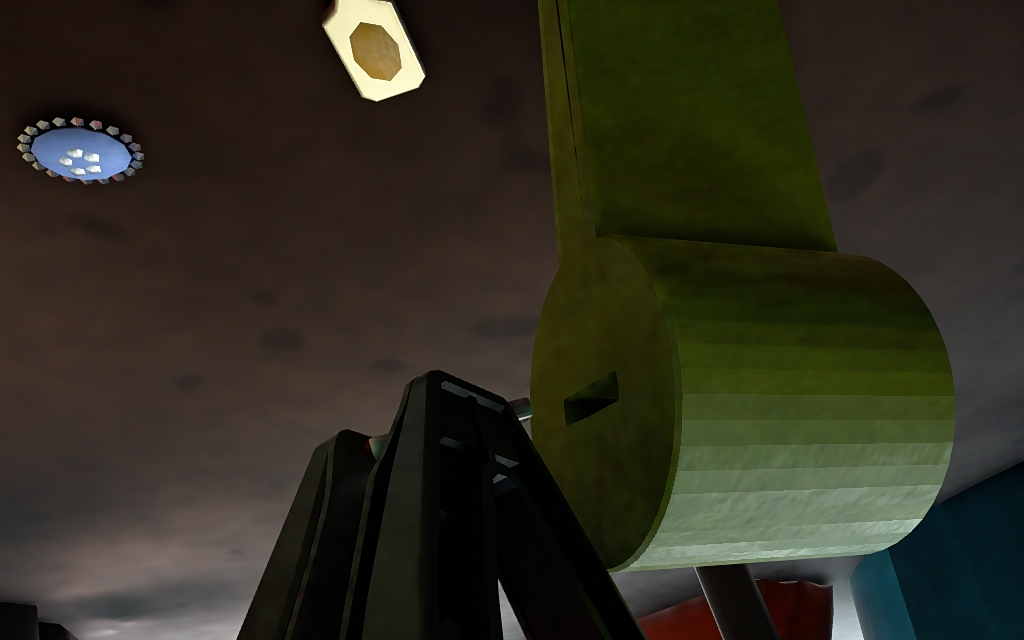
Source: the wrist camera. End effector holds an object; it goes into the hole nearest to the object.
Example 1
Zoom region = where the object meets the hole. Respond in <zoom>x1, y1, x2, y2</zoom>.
<zoom>270, 170, 720, 620</zoom>
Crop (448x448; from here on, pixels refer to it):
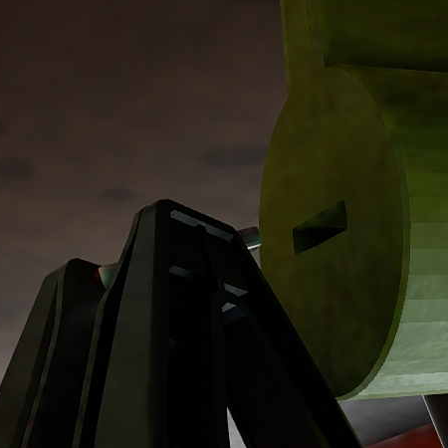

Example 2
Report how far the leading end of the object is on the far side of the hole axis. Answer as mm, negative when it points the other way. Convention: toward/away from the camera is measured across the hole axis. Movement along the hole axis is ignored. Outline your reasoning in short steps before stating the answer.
Leading end at (257, 237), hole at (318, 229)
Gap along the axis ≈ 7.2 mm
Pushed straight in, it lands at (312, 237)
Its miss has a component of 6.2 px further from the camera
Scale that way ≈ 3.54 px/mm
Offset = 6.2 / 3.54 = 1.8 mm
Answer: 1.8

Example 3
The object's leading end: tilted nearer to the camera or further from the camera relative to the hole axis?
Further

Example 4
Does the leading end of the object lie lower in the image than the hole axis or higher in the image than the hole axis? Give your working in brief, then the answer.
Leading end at (257, 237), hole at (318, 229)
Gap along the axis ≈ 7.2 mm
Pushed straight in, it lands at (312, 237)
Its miss has a component of 8.6 px toward the bottom of the picture
Scale that way ≈ 8.29 px/mm
Offset = 8.6 / 8.29 = 1.0 mm
Answer: Lower

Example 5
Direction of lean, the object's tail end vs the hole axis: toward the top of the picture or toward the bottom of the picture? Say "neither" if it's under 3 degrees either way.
Down

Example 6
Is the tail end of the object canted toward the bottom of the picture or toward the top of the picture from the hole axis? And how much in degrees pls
Down, 14 degrees

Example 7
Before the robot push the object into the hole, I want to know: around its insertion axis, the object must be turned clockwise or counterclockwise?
Clockwise

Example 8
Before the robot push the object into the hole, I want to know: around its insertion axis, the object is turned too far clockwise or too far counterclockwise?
Too far counterclockwise

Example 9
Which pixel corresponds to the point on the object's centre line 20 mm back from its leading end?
(97, 281)

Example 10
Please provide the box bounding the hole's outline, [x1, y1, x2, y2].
[292, 198, 348, 256]

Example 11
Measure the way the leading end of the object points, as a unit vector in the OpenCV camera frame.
[0.88, -0.19, 0.43]

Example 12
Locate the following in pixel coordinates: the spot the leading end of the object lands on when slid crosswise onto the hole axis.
(262, 229)

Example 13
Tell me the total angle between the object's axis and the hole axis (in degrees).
15 degrees
